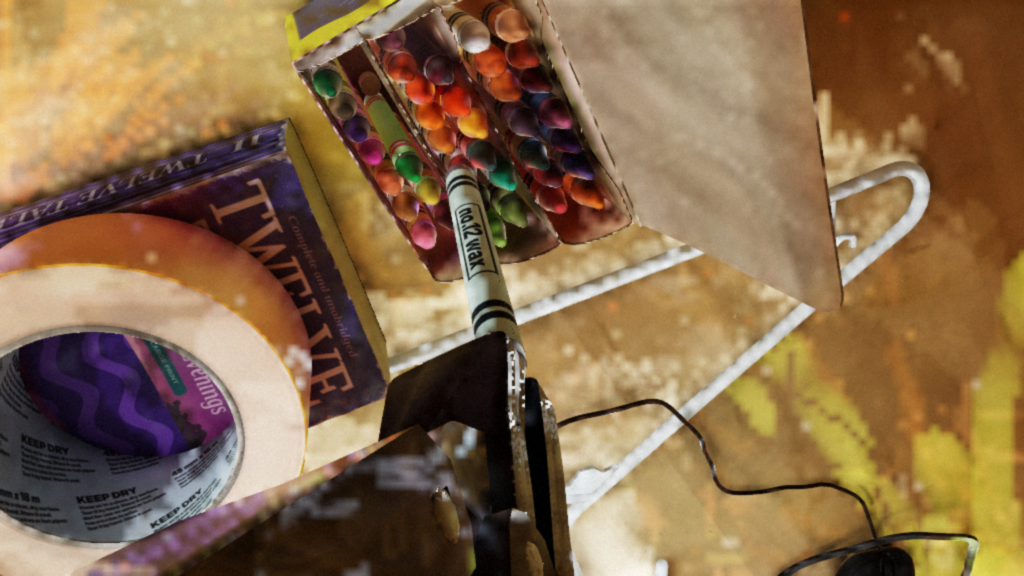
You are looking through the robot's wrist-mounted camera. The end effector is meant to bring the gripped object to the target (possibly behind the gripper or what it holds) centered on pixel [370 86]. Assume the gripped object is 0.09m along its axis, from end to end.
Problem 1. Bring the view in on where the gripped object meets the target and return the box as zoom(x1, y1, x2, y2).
zoom(310, 20, 530, 240)
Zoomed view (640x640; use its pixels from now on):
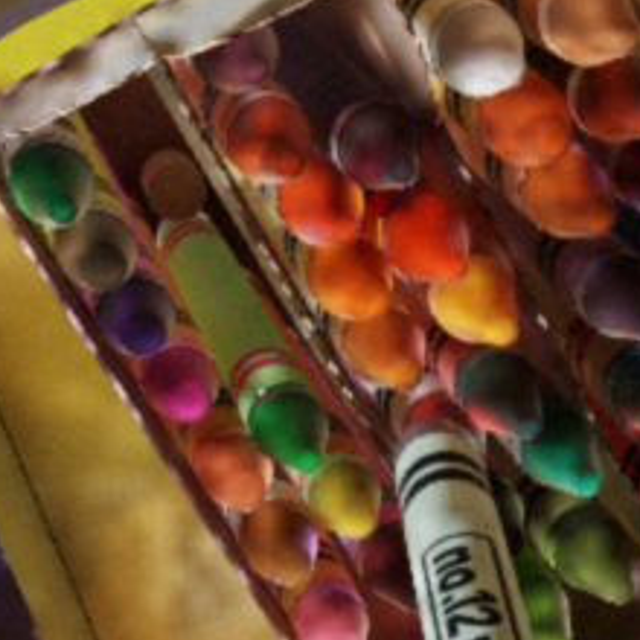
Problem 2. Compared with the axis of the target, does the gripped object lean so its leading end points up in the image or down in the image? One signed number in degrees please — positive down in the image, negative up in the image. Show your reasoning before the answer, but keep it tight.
Leading end at [435, 457]
30 mm back along its center line: [471, 607]
If it were straight, that would be at [524, 583]
The difference has a component of 20.4 px down in the image
At about 11.95 px/mm, that's 20.4 / 11.95 = 1.7 mm
Its tail end leans asin(1.7 / 30) = 3° that way, so its leading end points up in the image
Final answer: -3
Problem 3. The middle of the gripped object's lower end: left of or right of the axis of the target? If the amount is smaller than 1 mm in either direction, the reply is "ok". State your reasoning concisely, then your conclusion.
Leading end at [435, 457], target at [177, 192]
Gap along the axis ≈ 97.0 mm
Pushed straight on, it lands at [261, 208]
Its miss has a component of 83.0 px right
Scale that way ≈ 7.97 px/mm
Offset = 83.0 / 7.97 = 10.4 mm
Final answer: Right
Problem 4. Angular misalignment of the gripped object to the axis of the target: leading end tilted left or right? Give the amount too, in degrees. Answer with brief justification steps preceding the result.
Leading end at [435, 457]
30 mm back along its center line: [471, 607]
If it were straight, that would be at [524, 583]
The difference has a component of 52.4 px left
At about 12.63 px/mm, that's 52.4 / 12.63 = 4.1 mm
Its tail end leans asin(4.1 / 30) = 8° that way, so its leading end points right
Final answer: Right, 8°
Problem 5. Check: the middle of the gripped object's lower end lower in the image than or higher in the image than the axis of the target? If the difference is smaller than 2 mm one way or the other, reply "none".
Lower
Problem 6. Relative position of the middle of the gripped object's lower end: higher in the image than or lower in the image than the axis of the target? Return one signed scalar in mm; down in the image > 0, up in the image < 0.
2.7
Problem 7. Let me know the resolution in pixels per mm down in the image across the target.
8.1
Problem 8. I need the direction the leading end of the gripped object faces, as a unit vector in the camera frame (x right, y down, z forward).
[-0.15, -0.51, 0.84]
